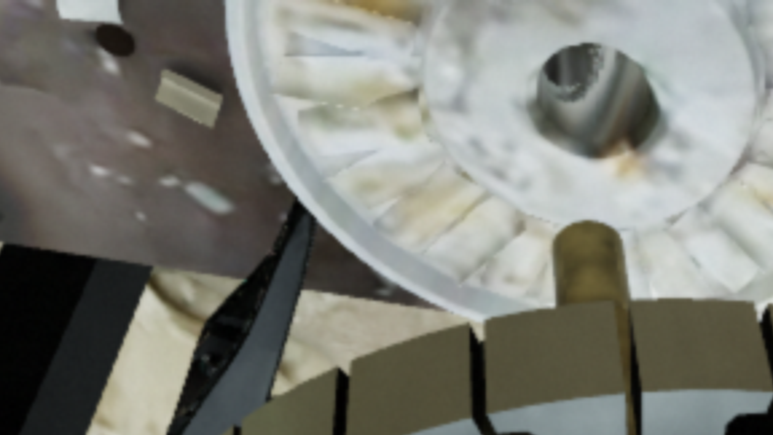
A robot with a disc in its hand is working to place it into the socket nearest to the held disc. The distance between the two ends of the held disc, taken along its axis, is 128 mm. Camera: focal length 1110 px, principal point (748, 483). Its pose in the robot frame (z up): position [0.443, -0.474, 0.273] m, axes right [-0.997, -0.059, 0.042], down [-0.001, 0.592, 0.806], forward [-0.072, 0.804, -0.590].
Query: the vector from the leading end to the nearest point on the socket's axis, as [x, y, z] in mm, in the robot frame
[0.1, -7.1, 0.0]
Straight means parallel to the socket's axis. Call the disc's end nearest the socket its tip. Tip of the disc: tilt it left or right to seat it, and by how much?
Right by 7°
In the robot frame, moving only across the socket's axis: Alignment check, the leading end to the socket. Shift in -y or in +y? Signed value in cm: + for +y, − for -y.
-0.7
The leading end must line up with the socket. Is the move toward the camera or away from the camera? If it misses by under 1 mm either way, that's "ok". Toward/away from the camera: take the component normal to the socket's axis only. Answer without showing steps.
toward
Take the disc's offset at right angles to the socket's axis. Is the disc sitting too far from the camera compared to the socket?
Yes
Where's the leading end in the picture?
(587, 247)
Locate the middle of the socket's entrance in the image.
(592, 103)
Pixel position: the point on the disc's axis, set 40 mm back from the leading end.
(606, 415)
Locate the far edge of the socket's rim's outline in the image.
(589, 156)
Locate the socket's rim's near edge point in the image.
(596, 44)
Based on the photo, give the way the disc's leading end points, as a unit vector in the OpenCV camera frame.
[-0.16, -0.80, 0.58]
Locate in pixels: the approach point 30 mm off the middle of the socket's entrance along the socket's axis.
(585, 204)
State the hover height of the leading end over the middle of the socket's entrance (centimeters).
3.3 cm
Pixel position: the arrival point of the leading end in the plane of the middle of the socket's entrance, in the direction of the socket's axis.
(594, 134)
